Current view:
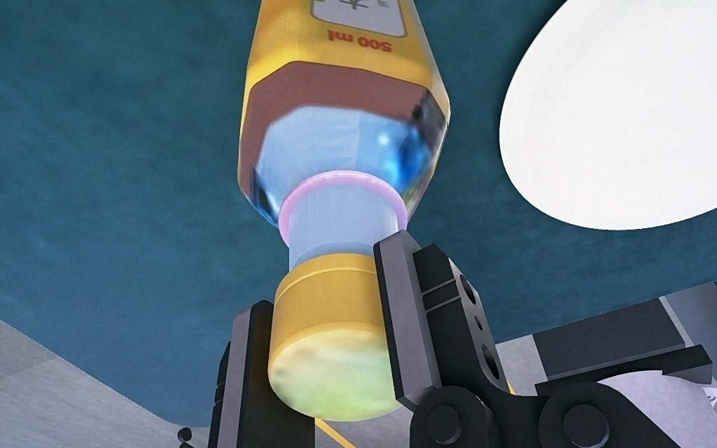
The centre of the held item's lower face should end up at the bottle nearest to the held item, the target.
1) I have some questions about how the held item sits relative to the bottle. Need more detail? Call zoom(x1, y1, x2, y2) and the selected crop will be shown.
zoom(240, 168, 520, 448)
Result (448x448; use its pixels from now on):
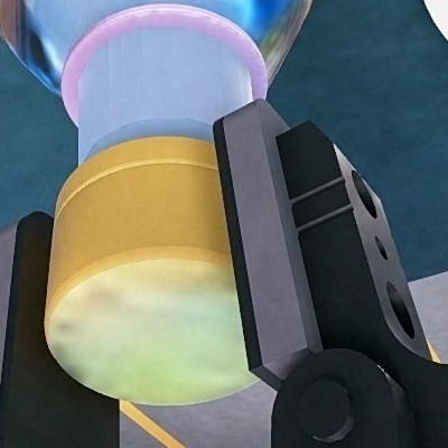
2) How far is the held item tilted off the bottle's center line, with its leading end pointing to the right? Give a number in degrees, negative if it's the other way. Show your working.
Leading end at (166, 217)
20 mm back along its center line: (167, 334)
If it were straight, that would be at (169, 342)
The difference has a component of 2.5 px to the left
At about 7.9 px/mm, that's 2.5 / 7.9 = 0.3 mm
Its rear end leans asin(0.3 / 20) = 1° that way, so its leading end points to the right
Answer: 1
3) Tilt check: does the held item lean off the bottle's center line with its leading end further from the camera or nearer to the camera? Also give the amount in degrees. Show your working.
If it were straight, the held item would be seen about 52° from end-on
It's seen about 47° from end-on
Its rear end leans 52 - 47 = 5° nearer to the camera, so its leading end points further from the camera
Answer: Further, 5 degrees
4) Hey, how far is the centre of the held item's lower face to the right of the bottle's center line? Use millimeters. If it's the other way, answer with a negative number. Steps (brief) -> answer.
Leading end at (166, 217), bottle at (169, 181)
Gap along the axis ≈ 5.0 mm
Pushed straight on, it lands at (166, 191)
Its miss has a component of 2.9 px to the left
Scale that way ≈ 6.73 px/mm
Offset = 2.9 / 6.73 = 0.4 mm
Answer: -0.4
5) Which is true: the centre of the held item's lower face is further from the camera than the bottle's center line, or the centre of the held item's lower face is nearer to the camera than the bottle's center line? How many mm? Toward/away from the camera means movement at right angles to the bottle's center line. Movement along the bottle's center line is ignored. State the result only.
Further, 2.1 mm
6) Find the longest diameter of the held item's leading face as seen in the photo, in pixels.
221 px
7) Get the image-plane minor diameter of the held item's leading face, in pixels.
153 px
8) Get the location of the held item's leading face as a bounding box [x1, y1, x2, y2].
[55, 135, 277, 287]
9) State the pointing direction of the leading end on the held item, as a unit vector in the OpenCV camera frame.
[-0.02, -0.62, 0.79]
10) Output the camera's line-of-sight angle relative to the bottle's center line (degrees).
49 degrees
